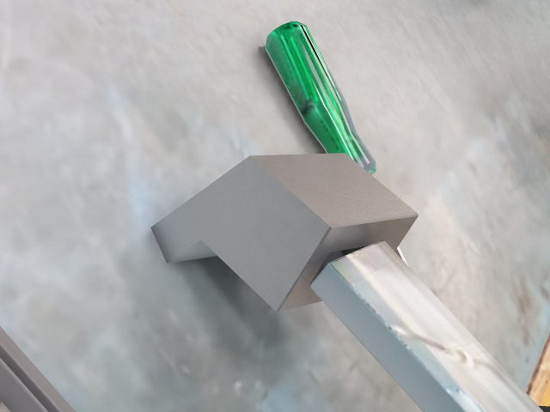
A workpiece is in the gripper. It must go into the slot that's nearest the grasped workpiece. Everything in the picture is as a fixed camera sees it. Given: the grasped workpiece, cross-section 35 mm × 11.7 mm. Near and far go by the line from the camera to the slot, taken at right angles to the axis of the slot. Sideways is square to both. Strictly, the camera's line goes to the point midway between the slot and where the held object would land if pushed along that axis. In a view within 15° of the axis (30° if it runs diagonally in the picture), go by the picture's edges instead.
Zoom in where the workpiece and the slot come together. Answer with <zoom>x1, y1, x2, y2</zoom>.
<zoom>210, 72, 550, 412</zoom>
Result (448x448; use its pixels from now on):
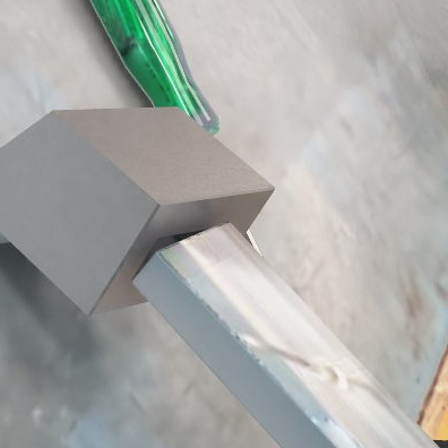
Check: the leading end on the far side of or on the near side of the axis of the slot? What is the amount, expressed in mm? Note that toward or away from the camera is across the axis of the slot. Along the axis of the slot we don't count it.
9.2 mm to the near side
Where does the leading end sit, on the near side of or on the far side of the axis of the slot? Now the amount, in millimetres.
9.2 mm to the near side
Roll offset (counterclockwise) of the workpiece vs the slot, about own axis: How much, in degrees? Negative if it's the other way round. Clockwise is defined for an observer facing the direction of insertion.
6
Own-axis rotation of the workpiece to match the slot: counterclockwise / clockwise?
Clockwise
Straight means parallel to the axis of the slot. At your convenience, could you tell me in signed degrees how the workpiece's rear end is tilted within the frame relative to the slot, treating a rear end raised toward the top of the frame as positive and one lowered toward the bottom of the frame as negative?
-6°
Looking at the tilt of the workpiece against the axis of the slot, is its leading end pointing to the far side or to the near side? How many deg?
6° to the near side
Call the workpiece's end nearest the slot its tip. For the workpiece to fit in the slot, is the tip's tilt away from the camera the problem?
No
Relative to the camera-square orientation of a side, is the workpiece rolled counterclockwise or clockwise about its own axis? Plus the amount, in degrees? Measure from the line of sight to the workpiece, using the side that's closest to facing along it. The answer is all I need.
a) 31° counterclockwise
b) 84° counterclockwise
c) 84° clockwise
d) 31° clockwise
a
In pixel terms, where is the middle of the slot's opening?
(183, 251)
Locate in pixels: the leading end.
(179, 248)
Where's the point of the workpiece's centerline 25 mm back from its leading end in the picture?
(249, 324)
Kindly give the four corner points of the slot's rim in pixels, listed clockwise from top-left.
(158, 237), (232, 224), (205, 264), (130, 281)
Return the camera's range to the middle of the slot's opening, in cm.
35.3 cm
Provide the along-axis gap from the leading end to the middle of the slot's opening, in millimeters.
2.1
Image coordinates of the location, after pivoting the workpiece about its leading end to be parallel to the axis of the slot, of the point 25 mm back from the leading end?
(254, 315)
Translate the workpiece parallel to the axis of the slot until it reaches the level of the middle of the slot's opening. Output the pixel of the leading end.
(173, 242)
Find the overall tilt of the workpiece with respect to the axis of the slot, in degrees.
8
